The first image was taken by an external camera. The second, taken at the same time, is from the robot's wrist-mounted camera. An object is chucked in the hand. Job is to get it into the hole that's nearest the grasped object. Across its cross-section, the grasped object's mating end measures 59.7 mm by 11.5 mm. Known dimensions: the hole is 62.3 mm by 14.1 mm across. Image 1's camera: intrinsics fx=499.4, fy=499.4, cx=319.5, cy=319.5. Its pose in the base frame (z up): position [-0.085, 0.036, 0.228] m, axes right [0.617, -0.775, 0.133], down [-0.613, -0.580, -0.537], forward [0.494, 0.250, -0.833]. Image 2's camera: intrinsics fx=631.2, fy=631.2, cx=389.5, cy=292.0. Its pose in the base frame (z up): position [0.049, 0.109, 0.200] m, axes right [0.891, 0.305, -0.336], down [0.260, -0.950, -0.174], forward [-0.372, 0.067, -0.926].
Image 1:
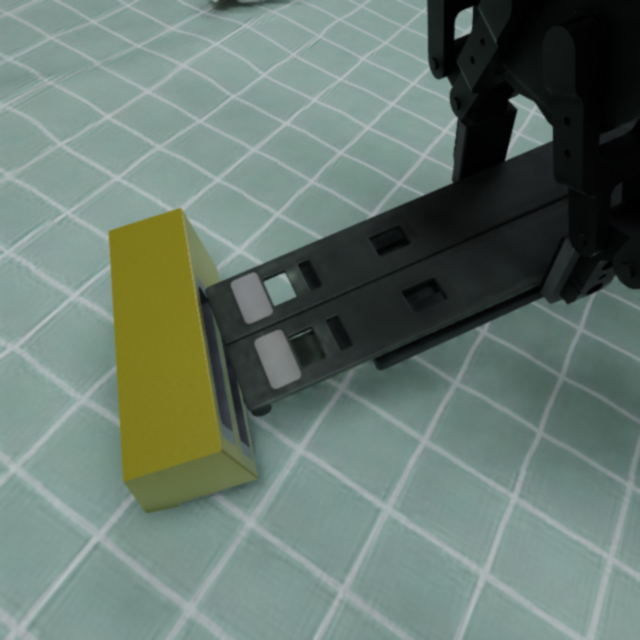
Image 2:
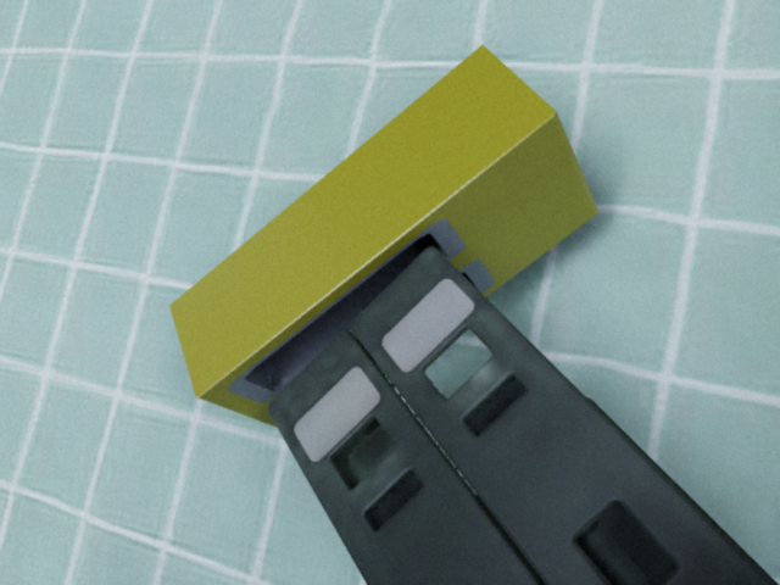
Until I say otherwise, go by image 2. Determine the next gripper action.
Swing the object's rear end 8 degrees left, pivoting on its leading end. Then guide it straight in.
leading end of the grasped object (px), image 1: [228, 350]
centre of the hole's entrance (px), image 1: [214, 355]
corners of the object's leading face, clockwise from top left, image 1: [203, 288], [211, 300], [254, 419], [248, 411]
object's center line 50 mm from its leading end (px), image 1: [341, 301]
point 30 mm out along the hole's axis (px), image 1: [286, 332]
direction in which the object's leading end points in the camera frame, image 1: [-0.91, 0.40, -0.08]
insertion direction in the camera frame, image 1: [-0.95, 0.30, 0.01]
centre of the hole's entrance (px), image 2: [346, 317]
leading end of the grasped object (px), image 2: [355, 332]
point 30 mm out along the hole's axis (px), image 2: [393, 407]
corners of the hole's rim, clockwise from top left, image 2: [241, 378], [428, 231], [450, 256], [274, 392]
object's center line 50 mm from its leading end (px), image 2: [472, 483]
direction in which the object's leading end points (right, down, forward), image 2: [-0.53, -0.61, 0.60]
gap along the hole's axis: 0.56 cm
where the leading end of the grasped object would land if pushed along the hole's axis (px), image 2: [347, 316]
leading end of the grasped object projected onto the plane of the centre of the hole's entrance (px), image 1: [214, 354]
